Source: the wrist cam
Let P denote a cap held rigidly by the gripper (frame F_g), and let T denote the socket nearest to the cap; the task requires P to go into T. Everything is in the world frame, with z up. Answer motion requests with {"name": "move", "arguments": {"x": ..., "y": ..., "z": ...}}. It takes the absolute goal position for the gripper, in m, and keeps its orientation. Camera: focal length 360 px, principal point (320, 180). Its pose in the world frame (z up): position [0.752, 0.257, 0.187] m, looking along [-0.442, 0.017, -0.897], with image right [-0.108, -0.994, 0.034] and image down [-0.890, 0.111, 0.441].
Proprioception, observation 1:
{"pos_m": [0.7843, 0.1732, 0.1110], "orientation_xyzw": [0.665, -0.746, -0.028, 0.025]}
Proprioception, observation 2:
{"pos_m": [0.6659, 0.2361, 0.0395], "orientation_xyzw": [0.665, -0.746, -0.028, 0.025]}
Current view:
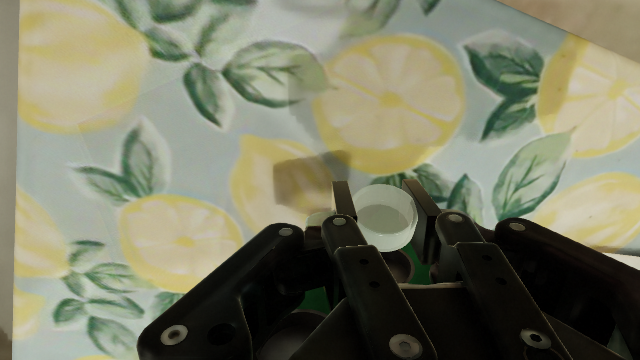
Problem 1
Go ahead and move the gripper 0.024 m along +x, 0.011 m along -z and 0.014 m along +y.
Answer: {"name": "move", "arguments": {"x": 0.6899, "y": 0.2501, "z": 0.0285}}
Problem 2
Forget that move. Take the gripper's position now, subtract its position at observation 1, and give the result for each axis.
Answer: [-0.1184, 0.0629, -0.0715]
